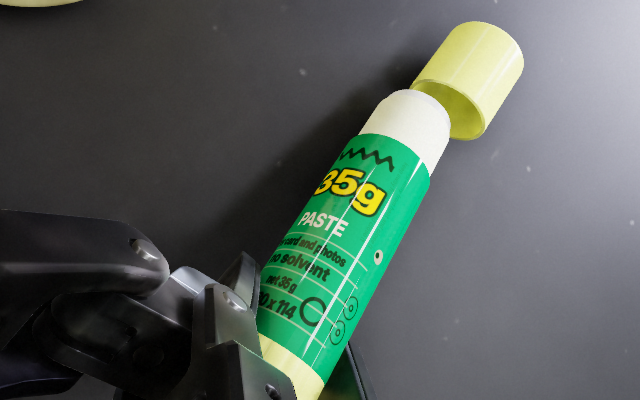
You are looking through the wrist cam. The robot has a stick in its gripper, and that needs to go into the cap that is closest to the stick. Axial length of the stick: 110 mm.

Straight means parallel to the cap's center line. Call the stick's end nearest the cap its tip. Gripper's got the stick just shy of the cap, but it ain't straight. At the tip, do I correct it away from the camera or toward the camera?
Toward
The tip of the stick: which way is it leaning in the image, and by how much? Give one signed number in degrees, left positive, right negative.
4°
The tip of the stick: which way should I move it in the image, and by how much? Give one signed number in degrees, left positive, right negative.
-4°
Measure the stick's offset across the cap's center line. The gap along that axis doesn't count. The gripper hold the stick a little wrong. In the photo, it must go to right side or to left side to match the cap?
Right side
